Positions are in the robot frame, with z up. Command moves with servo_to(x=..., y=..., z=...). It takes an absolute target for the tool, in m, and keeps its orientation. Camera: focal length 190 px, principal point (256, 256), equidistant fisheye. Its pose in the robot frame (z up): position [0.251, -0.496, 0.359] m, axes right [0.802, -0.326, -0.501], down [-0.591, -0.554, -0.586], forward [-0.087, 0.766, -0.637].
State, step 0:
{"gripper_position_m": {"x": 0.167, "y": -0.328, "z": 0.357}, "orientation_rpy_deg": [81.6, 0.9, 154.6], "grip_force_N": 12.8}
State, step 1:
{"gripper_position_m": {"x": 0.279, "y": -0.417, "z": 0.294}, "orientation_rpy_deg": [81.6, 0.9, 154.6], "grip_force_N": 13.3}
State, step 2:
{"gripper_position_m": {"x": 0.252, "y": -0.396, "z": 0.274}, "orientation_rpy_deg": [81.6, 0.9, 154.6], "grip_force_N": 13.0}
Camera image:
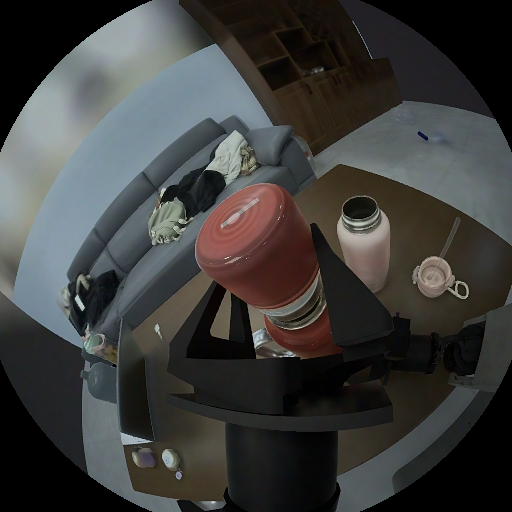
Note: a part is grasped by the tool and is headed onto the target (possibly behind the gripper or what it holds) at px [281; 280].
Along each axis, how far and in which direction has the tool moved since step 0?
{"x": 0.085, "y": -0.068, "z": -0.083}

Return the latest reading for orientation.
[81.6, 0.9, 154.6]
